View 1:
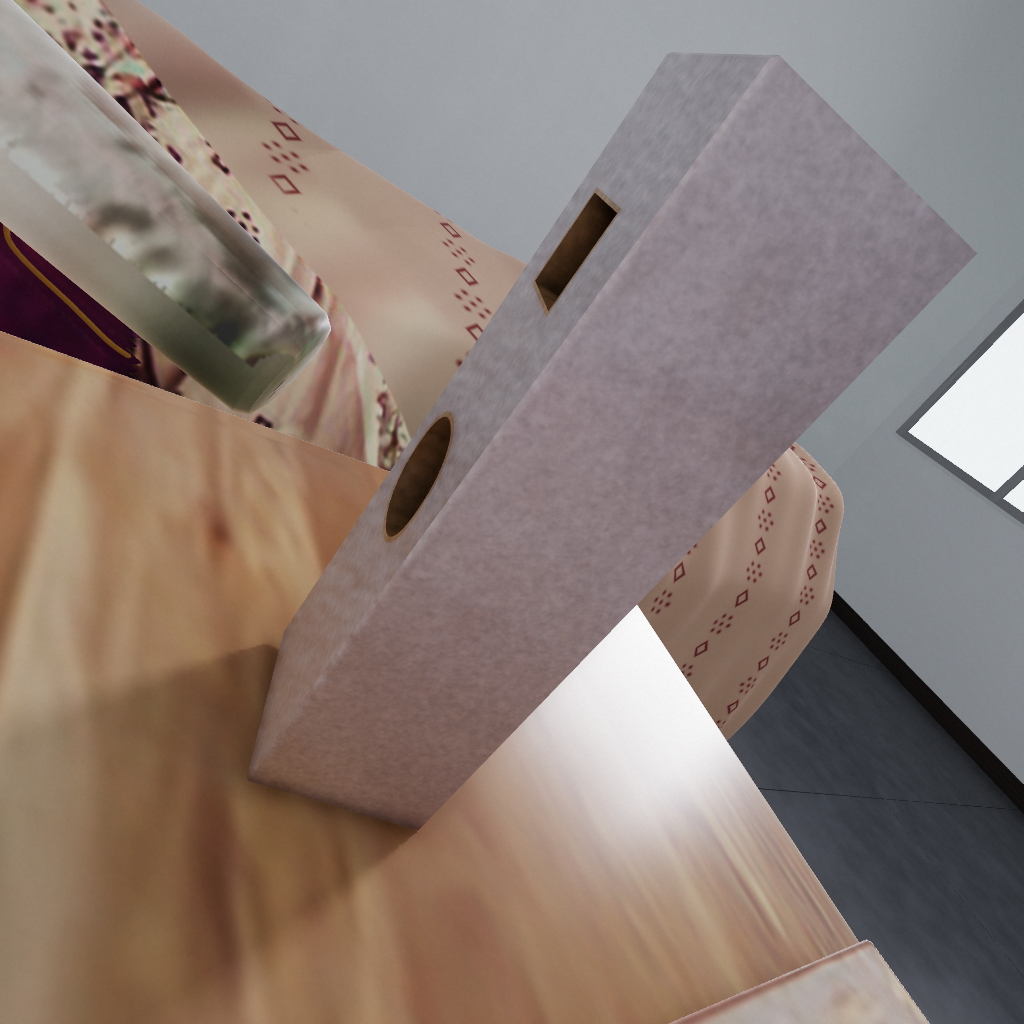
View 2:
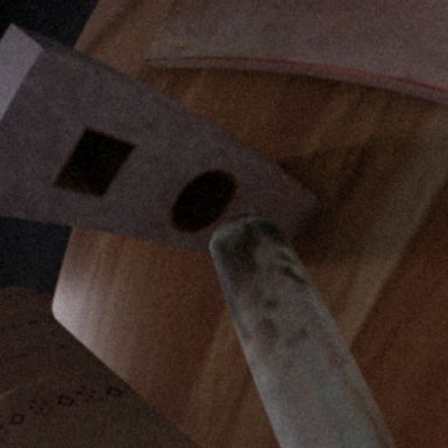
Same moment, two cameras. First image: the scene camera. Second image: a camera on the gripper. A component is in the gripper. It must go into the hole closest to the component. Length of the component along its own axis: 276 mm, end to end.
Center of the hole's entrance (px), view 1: (417, 475)
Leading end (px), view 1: (294, 374)
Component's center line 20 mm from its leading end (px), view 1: (200, 288)
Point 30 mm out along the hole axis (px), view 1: (275, 402)
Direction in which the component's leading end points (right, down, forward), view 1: [0.71, 0.66, 0.25]
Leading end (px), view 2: (242, 231)
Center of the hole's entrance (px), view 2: (204, 202)
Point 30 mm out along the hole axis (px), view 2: (249, 247)
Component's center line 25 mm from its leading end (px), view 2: (267, 289)
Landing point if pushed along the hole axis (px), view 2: (195, 186)
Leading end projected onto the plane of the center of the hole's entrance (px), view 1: (440, 452)

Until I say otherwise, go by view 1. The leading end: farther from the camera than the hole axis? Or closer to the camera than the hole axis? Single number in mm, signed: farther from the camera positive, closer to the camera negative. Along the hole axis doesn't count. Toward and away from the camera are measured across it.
-8.0

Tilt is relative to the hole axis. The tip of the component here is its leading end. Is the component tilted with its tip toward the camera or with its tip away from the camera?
It's tilted 7° with its tip toward the camera.

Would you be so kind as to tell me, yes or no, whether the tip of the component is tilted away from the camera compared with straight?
No

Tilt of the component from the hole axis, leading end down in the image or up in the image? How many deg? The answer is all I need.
15° down
